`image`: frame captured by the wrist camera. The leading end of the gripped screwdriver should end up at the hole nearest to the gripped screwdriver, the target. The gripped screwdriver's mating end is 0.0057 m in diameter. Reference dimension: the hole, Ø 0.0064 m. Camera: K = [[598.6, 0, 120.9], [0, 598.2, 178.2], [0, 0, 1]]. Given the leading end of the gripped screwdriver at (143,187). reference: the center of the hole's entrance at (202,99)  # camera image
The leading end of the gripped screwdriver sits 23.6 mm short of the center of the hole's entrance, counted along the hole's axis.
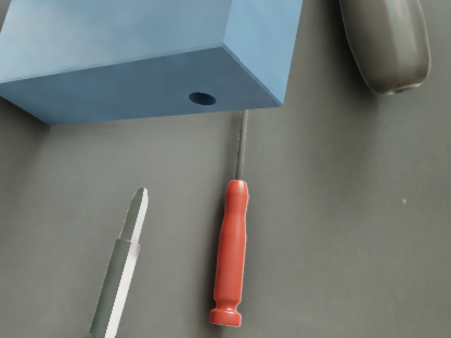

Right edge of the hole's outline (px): (216,102)
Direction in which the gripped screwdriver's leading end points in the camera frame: [0.28, -0.94, 0.20]
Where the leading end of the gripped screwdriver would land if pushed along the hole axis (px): (166,93)
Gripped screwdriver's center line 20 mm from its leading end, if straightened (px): (121,274)
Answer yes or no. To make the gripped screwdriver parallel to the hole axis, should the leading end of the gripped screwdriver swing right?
No
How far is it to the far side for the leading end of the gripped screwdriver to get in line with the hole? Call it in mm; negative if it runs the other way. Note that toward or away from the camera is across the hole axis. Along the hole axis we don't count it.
-1.6
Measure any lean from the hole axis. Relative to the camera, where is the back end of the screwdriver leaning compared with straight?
Away from the camera
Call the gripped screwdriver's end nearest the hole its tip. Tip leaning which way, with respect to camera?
Toward the camera.
